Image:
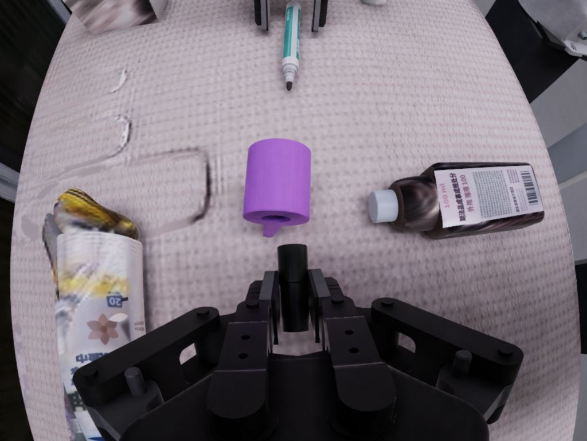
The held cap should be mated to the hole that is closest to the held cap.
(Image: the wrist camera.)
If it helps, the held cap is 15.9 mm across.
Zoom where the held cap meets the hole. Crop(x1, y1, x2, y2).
crop(180, 170, 360, 350)
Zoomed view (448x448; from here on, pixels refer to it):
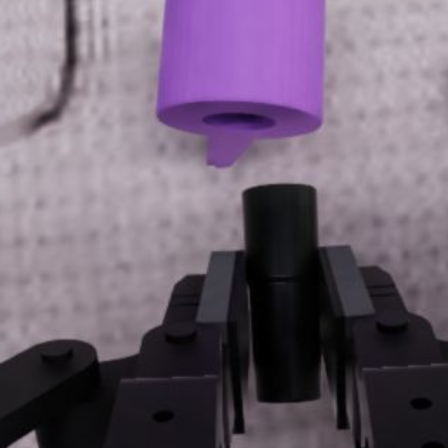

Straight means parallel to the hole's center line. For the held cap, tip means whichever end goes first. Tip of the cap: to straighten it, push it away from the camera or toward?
Toward

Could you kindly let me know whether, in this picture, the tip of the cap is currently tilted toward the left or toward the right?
The tip is tilted toward the left.

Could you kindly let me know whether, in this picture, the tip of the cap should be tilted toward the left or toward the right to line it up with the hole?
The tip should be tilted toward the right.

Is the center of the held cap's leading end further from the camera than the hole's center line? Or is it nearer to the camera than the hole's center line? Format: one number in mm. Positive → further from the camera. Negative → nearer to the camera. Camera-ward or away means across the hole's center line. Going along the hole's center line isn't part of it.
-7.4

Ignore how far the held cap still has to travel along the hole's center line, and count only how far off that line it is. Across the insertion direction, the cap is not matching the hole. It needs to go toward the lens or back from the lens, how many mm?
Back from the lens, 7.4 mm.

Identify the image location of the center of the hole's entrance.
[239, 121]

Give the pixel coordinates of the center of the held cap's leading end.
[279, 190]

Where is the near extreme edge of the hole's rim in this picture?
[238, 113]

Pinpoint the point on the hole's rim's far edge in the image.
[239, 130]

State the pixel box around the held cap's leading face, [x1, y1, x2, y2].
[241, 182, 316, 198]

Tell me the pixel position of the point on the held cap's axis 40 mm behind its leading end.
[288, 382]

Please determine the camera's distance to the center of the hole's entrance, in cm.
16.8 cm

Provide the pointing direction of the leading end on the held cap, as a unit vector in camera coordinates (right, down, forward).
[-0.05, -0.96, 0.28]

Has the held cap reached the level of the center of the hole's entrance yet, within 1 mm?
no

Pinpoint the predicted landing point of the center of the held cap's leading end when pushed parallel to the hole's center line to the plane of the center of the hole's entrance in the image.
[281, 115]
